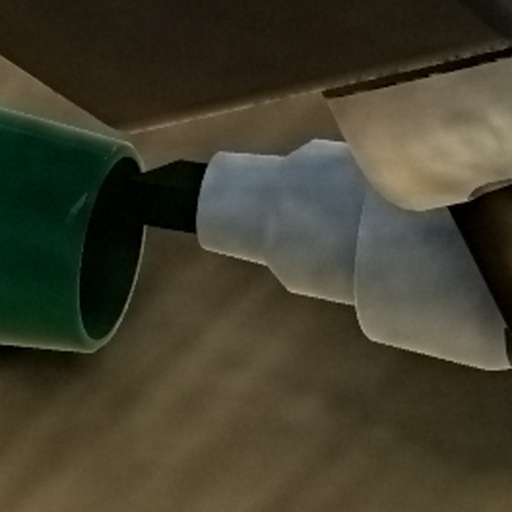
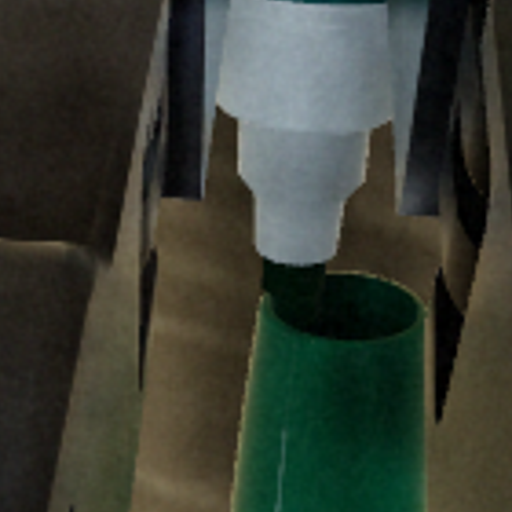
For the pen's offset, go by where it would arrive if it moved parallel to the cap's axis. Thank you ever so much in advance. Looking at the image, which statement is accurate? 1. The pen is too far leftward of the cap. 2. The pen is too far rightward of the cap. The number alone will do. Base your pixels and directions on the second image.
1
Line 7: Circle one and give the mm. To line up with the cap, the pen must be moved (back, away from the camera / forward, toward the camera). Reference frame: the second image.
Back, away from the camera, 2.4 mm
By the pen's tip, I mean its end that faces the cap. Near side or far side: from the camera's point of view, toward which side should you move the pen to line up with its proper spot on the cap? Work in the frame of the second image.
Far side
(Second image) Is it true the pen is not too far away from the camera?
Yes
